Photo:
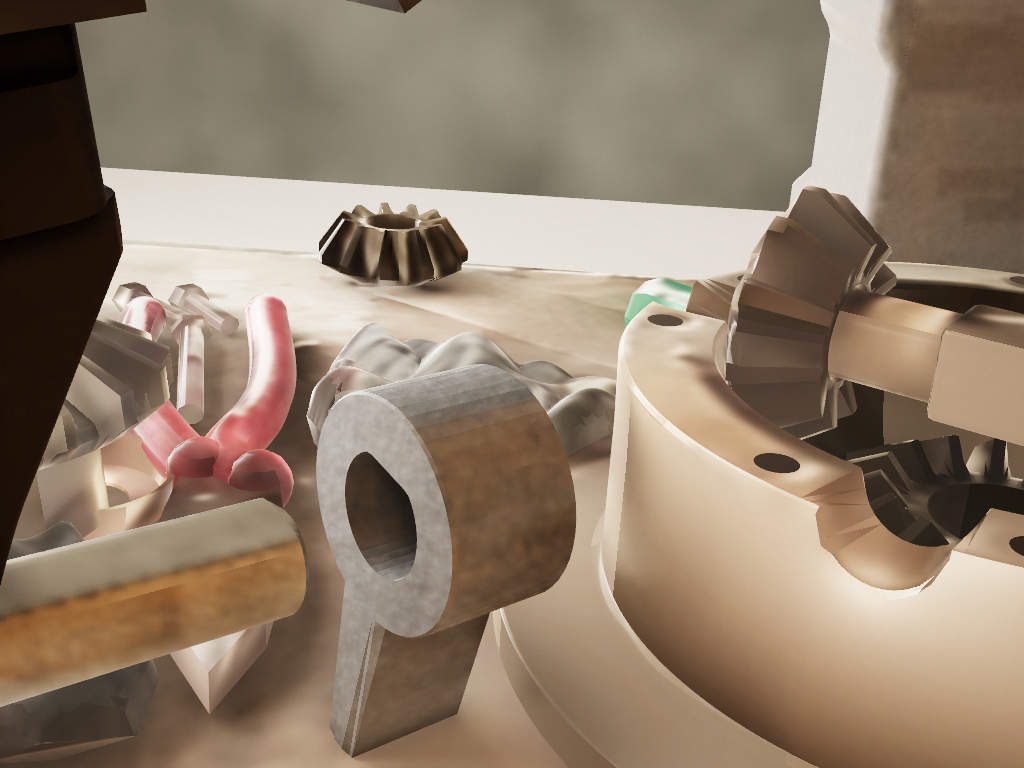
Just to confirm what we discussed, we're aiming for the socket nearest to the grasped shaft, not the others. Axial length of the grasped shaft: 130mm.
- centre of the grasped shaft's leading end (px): x=281, y=554
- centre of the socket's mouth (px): x=379, y=516
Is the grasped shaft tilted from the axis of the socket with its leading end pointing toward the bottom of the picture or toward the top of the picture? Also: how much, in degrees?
1.1° down
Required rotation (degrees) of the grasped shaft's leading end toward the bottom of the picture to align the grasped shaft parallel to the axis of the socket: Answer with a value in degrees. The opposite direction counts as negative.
-1.1
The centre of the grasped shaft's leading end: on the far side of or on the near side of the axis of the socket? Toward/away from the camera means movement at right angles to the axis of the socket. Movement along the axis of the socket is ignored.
far side
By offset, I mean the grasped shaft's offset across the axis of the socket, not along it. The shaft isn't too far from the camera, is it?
Yes, it is.
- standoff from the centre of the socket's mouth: 18.7 mm
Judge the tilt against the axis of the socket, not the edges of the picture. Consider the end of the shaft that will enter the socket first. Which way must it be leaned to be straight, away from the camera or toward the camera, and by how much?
Toward the camera, 3.2°
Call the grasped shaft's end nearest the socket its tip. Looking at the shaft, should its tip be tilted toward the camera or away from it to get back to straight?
toward
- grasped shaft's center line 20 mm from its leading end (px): x=170, y=586
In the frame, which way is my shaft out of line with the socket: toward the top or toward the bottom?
bottom
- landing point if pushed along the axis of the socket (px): x=377, y=525
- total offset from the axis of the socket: 2.3 mm
